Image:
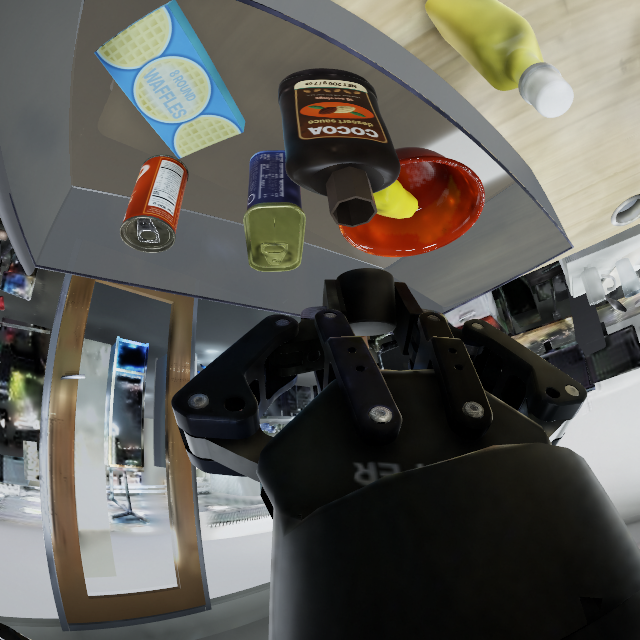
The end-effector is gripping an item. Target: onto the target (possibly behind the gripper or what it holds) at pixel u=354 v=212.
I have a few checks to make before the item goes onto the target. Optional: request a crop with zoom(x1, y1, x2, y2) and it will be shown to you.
zoom(250, 150, 460, 360)
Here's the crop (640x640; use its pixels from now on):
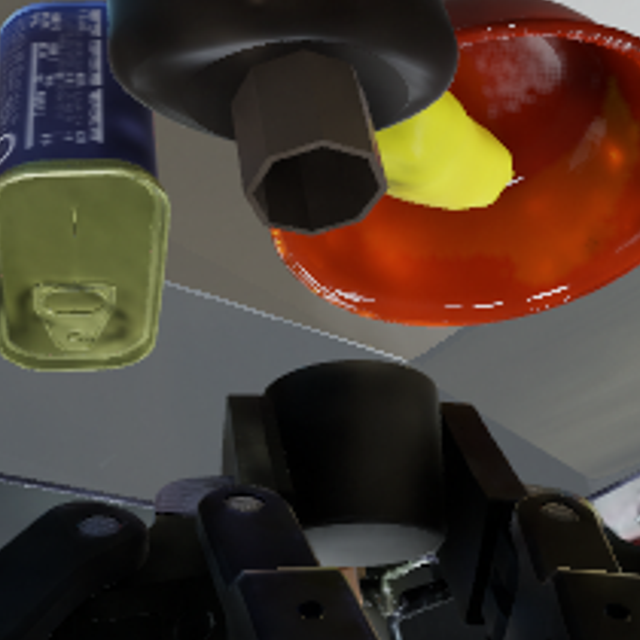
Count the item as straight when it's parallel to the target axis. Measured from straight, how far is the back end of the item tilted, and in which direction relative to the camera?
5°, away from the camera
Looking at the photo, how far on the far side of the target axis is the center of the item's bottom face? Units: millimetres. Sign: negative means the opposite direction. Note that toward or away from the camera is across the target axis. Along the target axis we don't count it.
16
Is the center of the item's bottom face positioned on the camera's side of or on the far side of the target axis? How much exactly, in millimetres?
16 mm to the far side
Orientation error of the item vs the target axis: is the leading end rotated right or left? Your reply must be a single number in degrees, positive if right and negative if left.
7
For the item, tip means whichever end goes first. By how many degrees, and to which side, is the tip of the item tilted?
7° to the right
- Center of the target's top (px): [317, 191]
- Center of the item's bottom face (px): [349, 396]
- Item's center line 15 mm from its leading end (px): [352, 480]
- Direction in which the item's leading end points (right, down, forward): [0.01, -0.96, 0.28]
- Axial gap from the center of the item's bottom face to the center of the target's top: 32 mm
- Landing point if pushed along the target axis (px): [323, 246]
